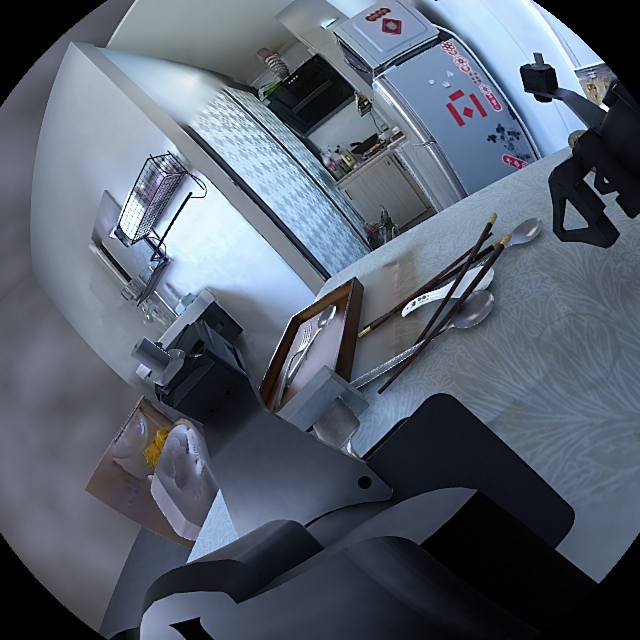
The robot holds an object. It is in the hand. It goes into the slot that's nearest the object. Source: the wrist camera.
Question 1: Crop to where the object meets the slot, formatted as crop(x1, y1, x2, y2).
crop(260, 370, 390, 500)
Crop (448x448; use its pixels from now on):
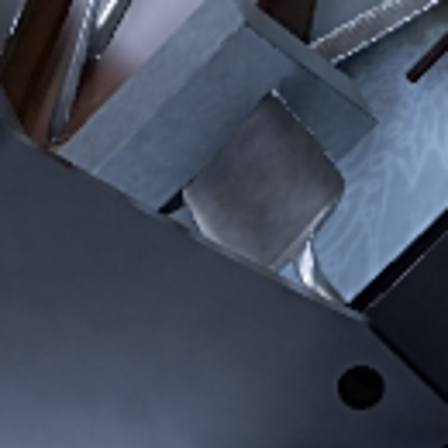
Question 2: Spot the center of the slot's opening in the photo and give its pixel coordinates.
[206, 174]
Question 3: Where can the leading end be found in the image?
[226, 141]
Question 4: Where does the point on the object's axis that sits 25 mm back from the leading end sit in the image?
[261, 189]
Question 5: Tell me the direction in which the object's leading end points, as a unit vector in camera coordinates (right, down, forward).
[-0.33, -0.19, 0.93]
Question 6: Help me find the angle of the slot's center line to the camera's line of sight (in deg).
40
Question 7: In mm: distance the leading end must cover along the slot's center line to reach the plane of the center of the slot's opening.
5.6 mm
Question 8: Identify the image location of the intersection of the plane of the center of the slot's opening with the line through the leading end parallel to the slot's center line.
[222, 129]
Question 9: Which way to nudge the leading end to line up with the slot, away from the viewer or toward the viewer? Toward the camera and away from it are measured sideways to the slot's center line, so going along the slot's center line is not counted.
away
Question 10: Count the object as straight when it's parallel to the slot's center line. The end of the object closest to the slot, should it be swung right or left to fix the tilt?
It should be swung right.
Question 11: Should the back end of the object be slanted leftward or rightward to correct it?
It should be slanted leftward.
